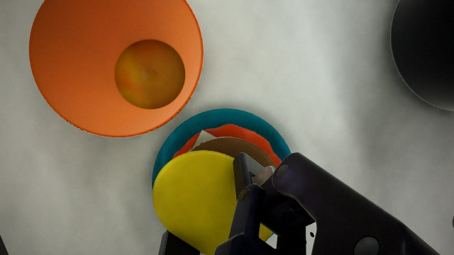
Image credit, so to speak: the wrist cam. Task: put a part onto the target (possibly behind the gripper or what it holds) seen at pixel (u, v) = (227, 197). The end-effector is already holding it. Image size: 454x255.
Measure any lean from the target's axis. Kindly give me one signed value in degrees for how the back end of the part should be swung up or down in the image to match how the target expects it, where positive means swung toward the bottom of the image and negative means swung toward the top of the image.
-15.9°
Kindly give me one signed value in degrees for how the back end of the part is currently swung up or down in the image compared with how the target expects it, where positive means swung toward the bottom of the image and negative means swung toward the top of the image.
+15.9°
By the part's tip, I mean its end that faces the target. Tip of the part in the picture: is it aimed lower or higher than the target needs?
higher
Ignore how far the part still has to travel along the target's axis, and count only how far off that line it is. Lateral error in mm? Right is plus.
-7.7 mm
